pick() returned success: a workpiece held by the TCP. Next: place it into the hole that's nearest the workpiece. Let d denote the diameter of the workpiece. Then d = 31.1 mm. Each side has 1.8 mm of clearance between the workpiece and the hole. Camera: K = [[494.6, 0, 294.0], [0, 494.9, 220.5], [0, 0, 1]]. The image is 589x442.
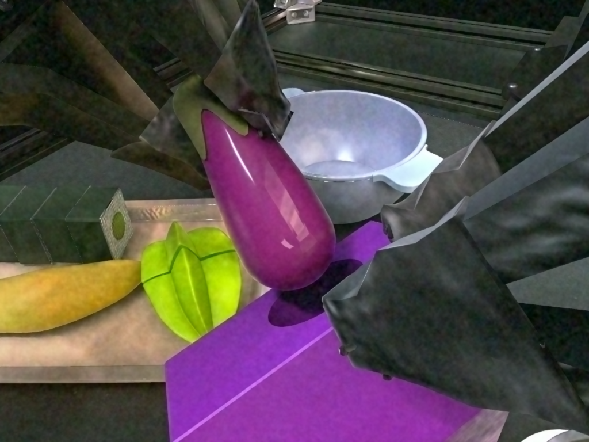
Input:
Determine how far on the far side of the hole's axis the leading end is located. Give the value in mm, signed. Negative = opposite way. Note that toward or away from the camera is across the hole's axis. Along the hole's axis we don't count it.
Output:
0.4
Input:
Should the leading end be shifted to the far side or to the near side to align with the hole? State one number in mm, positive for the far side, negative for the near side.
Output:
-0.4
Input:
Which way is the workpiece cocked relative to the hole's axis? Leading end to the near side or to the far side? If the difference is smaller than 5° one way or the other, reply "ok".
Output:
near side
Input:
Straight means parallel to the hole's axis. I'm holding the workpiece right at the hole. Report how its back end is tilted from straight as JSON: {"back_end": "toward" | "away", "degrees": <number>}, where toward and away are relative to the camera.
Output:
{"back_end": "away", "degrees": 12}
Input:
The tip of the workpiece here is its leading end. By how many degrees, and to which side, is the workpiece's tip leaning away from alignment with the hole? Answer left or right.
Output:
3 degrees, left
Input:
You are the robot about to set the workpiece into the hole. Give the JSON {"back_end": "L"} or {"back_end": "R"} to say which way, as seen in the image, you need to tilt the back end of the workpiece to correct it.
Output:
{"back_end": "L"}
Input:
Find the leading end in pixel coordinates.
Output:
[309, 284]
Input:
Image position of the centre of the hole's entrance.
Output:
[315, 290]
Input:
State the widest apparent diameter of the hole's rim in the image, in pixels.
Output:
110 px
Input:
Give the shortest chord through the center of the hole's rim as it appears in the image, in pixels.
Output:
41 px
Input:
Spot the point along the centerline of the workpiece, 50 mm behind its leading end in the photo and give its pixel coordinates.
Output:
[234, 144]
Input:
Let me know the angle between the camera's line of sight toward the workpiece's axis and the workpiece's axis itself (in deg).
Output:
82°
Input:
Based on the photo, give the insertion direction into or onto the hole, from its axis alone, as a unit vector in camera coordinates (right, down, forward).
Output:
[0.50, 0.83, 0.23]
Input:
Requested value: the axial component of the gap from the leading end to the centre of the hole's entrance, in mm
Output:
2.7 mm
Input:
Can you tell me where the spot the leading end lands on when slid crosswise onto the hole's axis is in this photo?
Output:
[310, 283]
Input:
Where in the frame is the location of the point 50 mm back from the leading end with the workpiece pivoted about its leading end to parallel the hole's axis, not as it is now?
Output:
[225, 146]
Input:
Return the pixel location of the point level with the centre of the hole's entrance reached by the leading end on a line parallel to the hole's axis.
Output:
[313, 291]
